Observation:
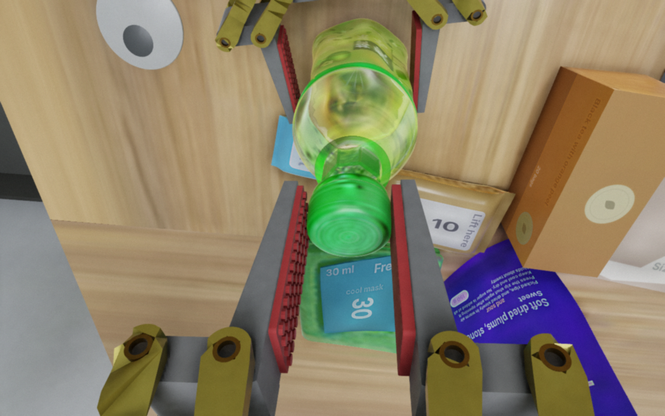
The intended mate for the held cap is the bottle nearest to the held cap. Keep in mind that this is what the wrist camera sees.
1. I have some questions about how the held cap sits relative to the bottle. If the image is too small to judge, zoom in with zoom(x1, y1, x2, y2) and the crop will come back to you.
zoom(260, 110, 400, 250)
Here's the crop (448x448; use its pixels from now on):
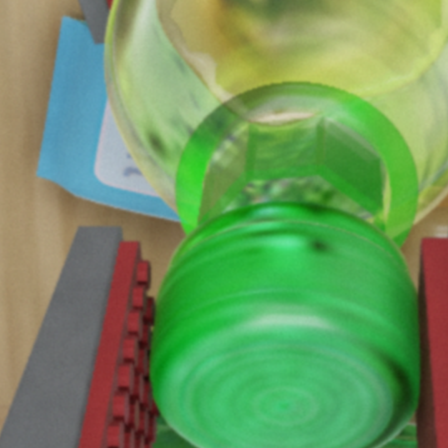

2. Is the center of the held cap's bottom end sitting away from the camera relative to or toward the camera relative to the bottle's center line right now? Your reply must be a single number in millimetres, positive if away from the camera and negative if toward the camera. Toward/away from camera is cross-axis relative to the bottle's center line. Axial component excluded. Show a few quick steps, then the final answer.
Leading end at (288, 284), bottle at (293, 250)
Gap along the axis ≈ 11.4 mm
Pushed straight on, it lands at (290, 234)
Its miss has a component of 15.6 px toward the camera
Scale that way ≈ 7.03 px/mm
Offset = 15.6 / 7.03 = 2.2 mm
So: -2.2

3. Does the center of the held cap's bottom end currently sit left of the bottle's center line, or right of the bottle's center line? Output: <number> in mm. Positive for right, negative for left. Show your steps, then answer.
Leading end at (288, 284), bottle at (293, 250)
Gap along the axis ≈ 11.4 mm
Pushed straight on, it lands at (290, 234)
Its miss has a component of 3.3 px left
Scale that way ≈ 8.13 px/mm
Offset = 3.3 / 8.13 = 0.4 mm
So: -0.4

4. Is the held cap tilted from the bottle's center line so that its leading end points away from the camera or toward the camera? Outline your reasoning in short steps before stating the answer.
If it were straight, the held cap would be seen about 32° from end-on
It's seen about 49° from end-on
Its rear end leans 49 - 32 = 17° away from the camera, so its leading end points toward the camera
So: Toward
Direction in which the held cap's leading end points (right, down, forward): [0.05, -0.77, 0.63]
